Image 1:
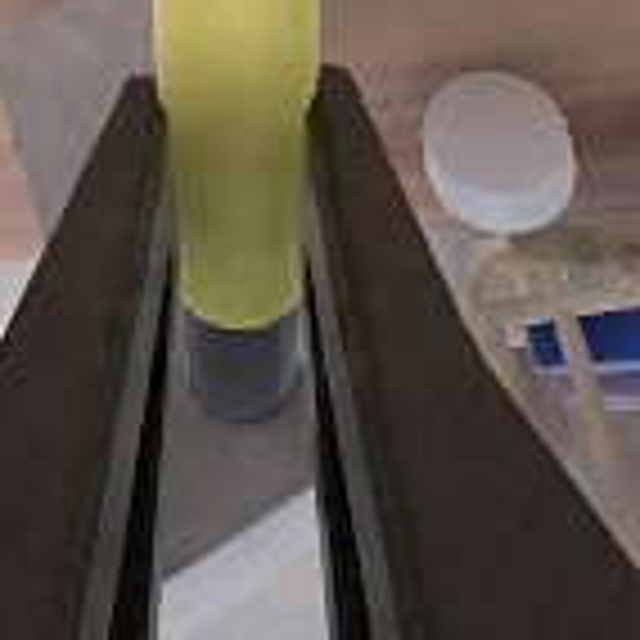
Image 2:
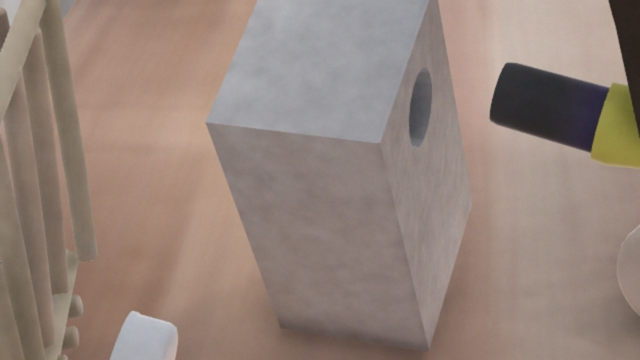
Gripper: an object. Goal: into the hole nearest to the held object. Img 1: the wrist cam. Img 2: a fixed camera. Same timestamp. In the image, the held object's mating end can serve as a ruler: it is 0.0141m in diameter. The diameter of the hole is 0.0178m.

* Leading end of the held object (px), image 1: (241, 353)
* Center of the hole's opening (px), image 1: (242, 342)
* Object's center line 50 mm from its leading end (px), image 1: (229, 81)
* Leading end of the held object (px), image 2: (499, 91)
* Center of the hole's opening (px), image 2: (420, 107)
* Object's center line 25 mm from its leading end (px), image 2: (612, 123)
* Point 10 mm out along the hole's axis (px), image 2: (464, 112)
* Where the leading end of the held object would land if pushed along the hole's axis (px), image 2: (420, 83)
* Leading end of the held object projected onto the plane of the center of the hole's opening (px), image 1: (246, 397)
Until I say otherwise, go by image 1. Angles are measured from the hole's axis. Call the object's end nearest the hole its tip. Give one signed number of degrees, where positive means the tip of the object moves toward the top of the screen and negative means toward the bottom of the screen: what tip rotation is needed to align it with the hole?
9.7
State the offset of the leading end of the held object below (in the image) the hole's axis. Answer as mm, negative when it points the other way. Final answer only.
6.2
